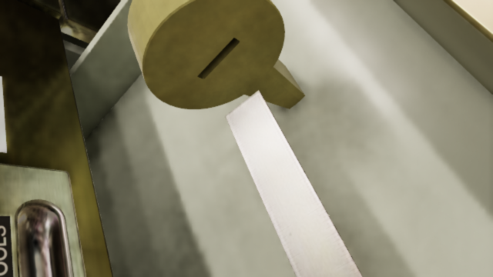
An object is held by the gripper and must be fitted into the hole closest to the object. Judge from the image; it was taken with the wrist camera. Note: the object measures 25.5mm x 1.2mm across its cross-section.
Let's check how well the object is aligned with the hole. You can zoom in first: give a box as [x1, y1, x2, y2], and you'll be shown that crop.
[110, 27, 360, 277]
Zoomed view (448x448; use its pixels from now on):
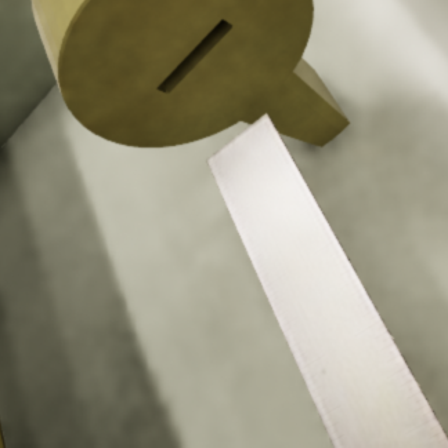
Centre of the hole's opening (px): [194, 58]
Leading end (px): [236, 137]
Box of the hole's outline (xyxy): [156, 18, 233, 94]
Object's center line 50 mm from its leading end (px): [298, 262]
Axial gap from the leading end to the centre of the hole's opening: 13.9 mm
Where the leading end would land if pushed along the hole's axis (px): [220, 107]
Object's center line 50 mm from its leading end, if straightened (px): [305, 265]
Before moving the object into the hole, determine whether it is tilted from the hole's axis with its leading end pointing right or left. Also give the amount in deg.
Right, 1°
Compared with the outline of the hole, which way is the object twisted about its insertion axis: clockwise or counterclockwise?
It's twisted clockwise.
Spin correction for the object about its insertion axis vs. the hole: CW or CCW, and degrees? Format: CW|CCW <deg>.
CCW 8
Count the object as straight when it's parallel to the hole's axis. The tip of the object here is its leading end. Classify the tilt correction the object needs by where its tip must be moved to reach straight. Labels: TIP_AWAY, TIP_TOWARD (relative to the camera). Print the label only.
TIP_TOWARD
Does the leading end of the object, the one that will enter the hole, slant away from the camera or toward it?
away
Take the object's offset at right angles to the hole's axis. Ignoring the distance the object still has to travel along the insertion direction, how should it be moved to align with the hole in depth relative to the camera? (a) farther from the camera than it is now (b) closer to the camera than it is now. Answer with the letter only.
b
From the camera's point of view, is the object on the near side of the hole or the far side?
The far side.
